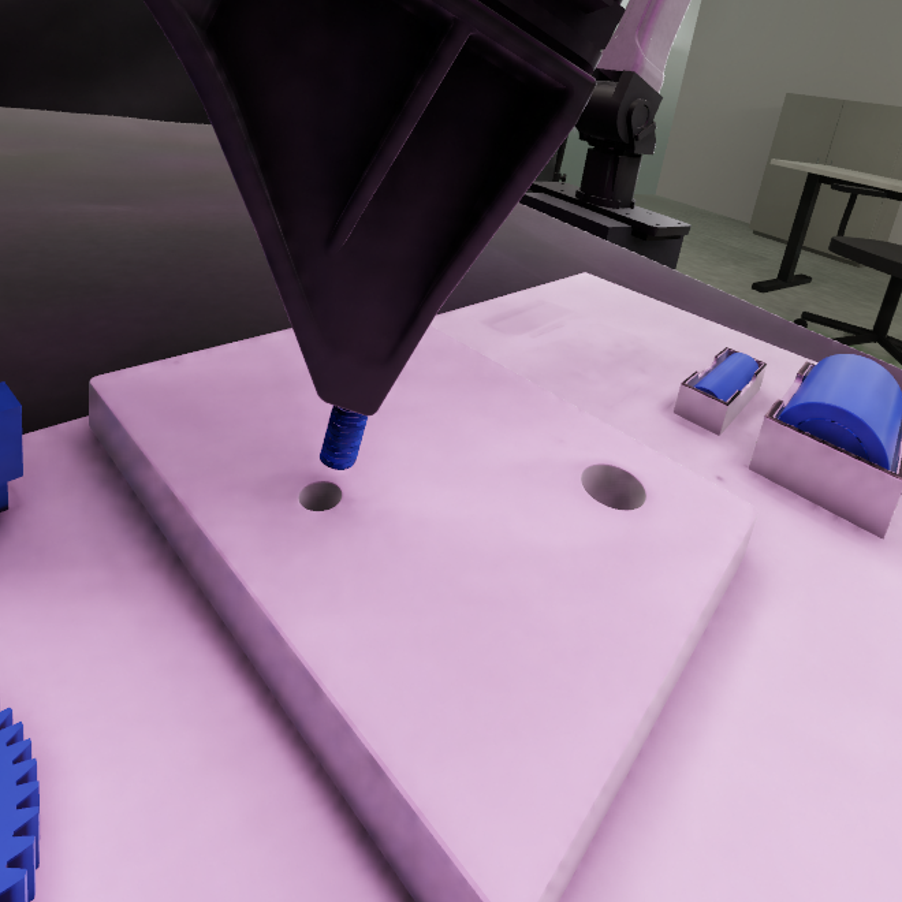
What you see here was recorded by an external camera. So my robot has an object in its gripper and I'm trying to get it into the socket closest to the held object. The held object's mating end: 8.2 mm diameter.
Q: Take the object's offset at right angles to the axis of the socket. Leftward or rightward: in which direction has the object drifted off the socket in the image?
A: Rightward
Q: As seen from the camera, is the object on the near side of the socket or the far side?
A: far
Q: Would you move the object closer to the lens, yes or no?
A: Yes
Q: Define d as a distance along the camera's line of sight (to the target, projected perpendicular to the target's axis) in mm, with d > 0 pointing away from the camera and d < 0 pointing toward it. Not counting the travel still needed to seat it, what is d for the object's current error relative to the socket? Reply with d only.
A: 2
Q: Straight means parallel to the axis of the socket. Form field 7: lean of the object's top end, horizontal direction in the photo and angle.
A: Right, 8°
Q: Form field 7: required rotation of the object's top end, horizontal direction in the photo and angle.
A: Left, 8°
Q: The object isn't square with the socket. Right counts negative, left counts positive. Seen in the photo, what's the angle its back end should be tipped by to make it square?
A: 8°
